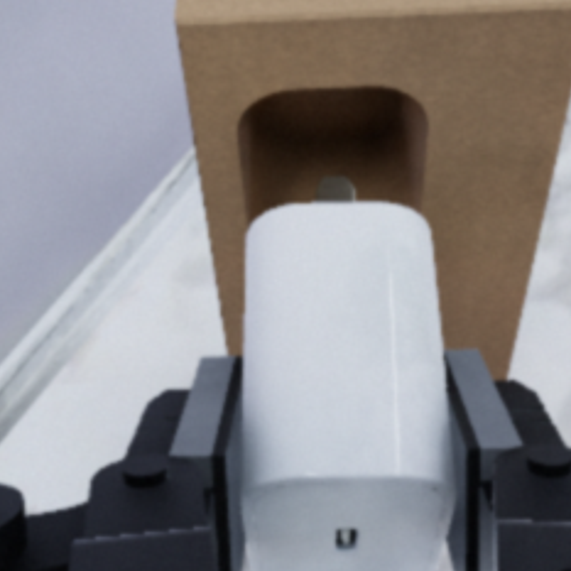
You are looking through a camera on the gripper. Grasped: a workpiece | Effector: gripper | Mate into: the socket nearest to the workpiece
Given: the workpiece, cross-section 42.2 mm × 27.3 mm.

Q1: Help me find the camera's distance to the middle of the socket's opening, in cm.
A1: 18.4 cm
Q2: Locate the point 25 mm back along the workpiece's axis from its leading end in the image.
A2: (338, 331)
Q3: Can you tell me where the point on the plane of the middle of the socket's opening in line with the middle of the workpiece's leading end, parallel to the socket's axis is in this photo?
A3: (332, 174)
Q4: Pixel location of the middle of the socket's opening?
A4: (333, 186)
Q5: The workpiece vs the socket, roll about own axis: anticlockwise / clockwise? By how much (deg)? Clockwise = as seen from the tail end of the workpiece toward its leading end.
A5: 1° clockwise
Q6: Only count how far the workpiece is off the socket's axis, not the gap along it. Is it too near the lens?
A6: Yes
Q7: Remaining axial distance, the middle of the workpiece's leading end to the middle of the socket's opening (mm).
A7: 6.2 mm
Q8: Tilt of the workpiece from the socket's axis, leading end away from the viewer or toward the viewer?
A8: toward
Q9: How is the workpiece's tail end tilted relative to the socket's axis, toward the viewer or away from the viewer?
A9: away
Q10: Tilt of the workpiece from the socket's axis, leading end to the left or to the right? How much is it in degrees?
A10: 1° right
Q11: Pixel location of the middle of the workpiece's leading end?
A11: (333, 202)
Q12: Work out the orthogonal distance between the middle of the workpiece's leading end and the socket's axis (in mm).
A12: 3.1
